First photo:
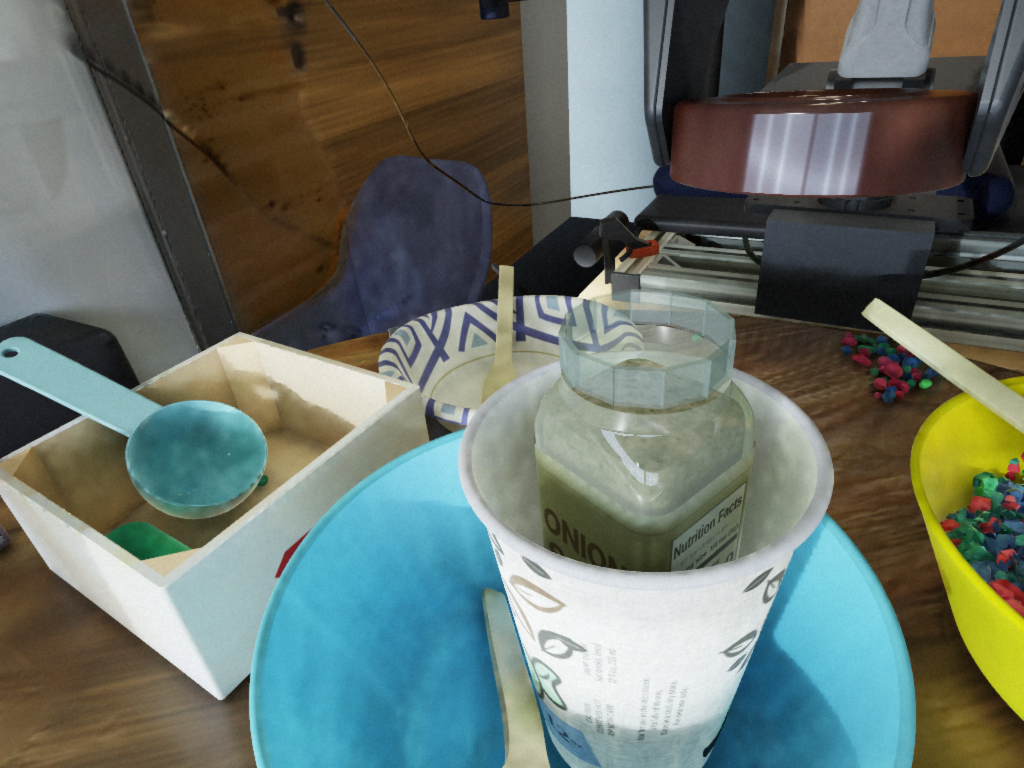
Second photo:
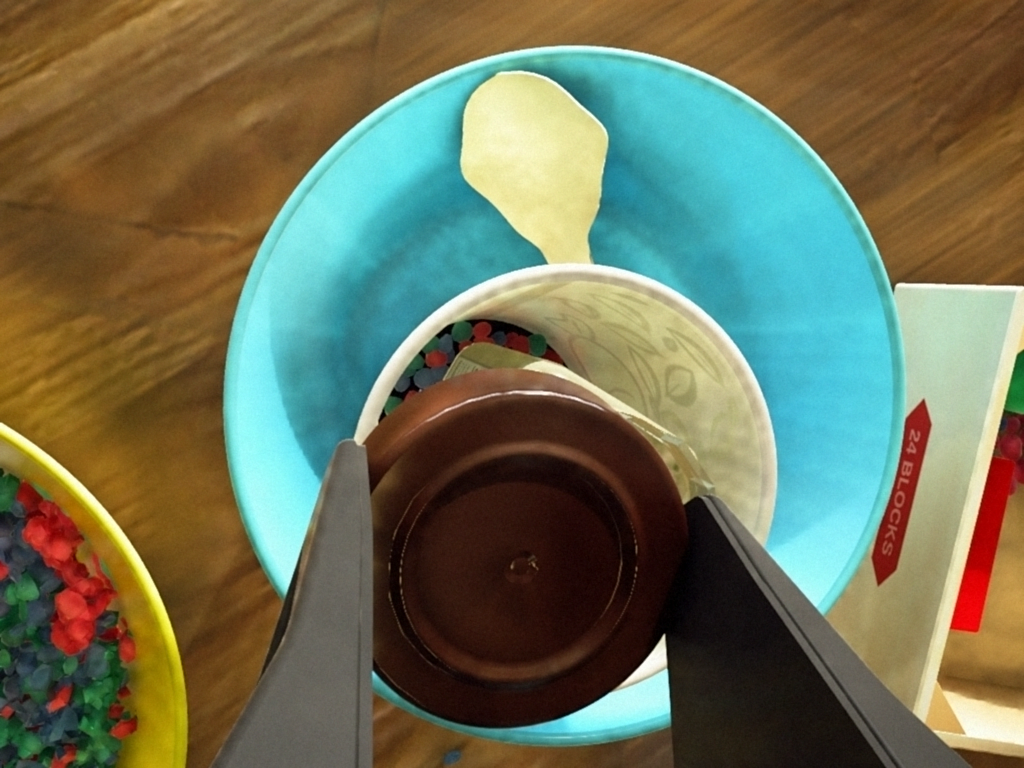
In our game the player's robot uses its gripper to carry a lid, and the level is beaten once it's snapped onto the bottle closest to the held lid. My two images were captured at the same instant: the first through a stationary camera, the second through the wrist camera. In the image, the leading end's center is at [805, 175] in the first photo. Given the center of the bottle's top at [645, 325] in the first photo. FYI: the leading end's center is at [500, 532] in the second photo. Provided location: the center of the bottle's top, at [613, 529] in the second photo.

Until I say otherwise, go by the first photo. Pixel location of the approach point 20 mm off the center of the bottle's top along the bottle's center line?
[648, 239]
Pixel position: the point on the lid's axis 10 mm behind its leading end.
[815, 110]
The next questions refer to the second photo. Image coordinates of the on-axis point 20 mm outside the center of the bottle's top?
[653, 560]
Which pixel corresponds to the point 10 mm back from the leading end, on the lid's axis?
[516, 561]
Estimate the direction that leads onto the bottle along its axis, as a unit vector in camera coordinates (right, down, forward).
[-0.21, -0.10, 0.97]
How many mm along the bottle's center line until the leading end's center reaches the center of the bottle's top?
36 mm
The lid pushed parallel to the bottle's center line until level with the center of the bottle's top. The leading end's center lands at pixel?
[457, 481]
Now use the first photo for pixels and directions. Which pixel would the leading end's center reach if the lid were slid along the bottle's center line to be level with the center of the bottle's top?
[776, 358]
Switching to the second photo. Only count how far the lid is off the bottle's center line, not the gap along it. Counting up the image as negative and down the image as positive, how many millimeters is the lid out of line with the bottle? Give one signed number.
-9 mm
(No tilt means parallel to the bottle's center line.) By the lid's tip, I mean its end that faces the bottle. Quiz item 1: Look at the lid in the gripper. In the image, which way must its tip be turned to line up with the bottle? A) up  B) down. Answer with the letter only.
B
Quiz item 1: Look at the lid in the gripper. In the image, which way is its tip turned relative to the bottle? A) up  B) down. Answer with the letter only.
A
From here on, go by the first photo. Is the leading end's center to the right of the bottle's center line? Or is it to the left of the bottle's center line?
Right
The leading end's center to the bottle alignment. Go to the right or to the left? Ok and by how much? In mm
27 mm left
